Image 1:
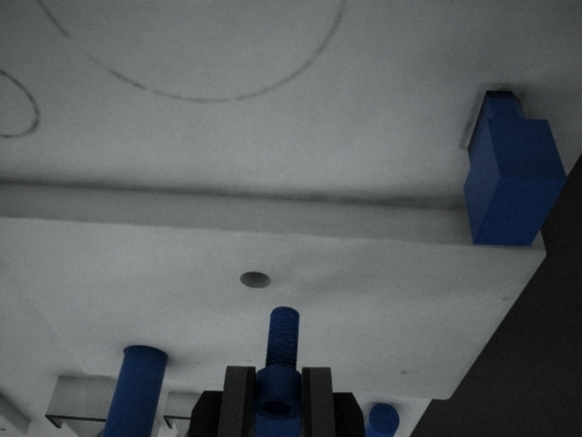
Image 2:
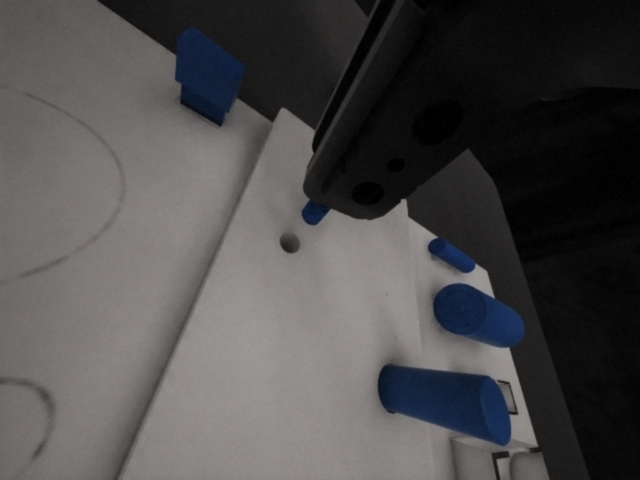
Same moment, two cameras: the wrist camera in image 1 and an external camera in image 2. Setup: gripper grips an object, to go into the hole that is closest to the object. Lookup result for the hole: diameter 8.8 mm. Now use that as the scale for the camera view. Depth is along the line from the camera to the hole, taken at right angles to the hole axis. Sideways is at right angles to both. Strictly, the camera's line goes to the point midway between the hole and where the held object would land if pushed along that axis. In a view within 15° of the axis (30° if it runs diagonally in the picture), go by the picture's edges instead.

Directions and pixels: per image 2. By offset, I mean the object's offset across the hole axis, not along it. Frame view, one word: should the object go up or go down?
down
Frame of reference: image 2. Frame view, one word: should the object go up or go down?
down
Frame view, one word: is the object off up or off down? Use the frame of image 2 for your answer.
up
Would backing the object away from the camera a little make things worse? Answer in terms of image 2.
Yes
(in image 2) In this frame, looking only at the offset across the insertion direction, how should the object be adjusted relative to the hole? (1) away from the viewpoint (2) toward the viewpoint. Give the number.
2
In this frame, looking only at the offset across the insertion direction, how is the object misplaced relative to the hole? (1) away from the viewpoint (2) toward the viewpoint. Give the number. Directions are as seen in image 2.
1
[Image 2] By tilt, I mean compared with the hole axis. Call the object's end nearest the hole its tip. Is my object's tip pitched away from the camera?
Yes.
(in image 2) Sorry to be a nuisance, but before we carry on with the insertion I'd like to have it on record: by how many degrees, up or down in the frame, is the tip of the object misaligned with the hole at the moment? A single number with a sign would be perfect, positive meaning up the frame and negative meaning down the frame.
-8°
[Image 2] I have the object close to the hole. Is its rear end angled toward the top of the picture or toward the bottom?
Top
